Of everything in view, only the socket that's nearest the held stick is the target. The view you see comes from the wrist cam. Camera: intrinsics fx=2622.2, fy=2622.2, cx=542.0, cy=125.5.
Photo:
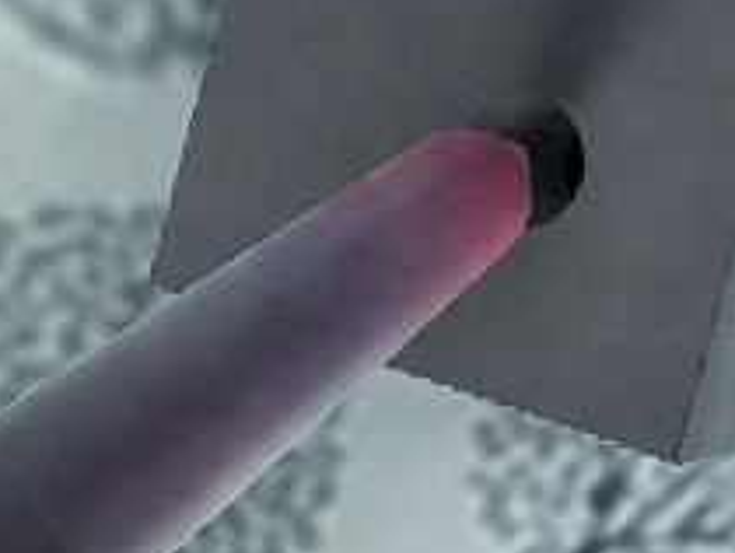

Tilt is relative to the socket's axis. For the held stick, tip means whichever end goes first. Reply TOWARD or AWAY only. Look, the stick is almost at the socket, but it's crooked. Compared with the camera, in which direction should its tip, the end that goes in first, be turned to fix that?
TOWARD

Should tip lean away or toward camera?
toward

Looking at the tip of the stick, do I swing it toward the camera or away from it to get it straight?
Toward

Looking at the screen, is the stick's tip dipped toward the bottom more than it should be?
No
